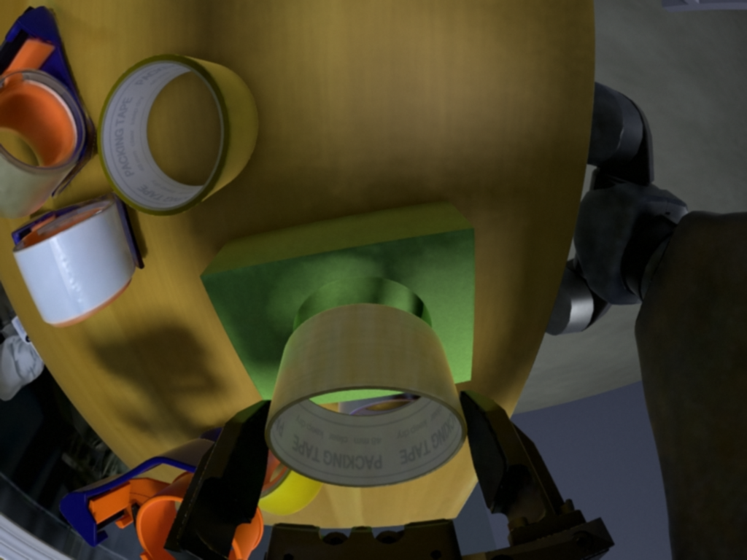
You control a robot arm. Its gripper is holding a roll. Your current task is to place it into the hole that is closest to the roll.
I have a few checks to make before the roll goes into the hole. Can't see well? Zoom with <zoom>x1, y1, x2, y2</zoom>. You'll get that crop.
<zoom>180, 210, 490, 520</zoom>
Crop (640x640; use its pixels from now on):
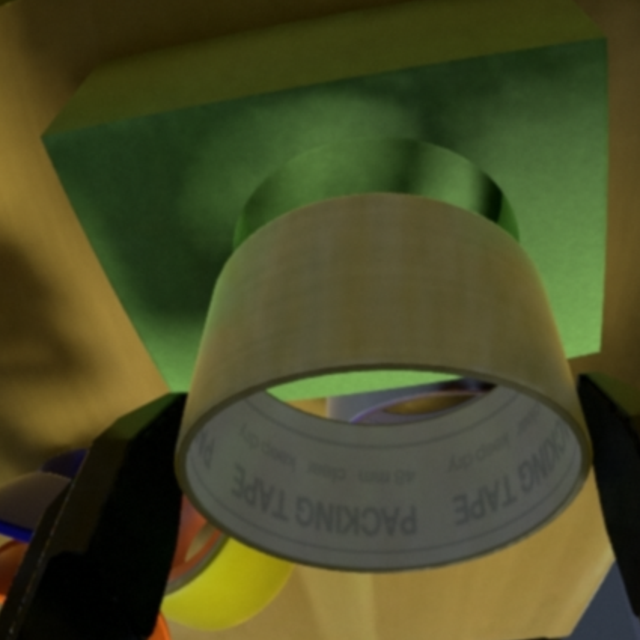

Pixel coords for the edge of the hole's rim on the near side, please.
(371, 136)

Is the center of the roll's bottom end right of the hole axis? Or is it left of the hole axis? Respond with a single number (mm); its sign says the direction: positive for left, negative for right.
0

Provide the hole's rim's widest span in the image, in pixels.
287 px

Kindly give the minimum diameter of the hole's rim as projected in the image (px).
220 px

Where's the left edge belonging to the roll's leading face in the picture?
(215, 333)

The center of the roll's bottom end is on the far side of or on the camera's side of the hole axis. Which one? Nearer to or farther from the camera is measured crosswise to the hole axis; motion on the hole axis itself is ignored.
camera's side

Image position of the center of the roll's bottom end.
(380, 331)

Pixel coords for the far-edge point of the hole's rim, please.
(382, 358)

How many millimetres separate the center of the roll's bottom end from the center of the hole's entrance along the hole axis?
34 mm

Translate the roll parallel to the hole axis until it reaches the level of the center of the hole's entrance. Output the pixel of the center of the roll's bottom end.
(375, 242)

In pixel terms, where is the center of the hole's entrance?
(377, 262)
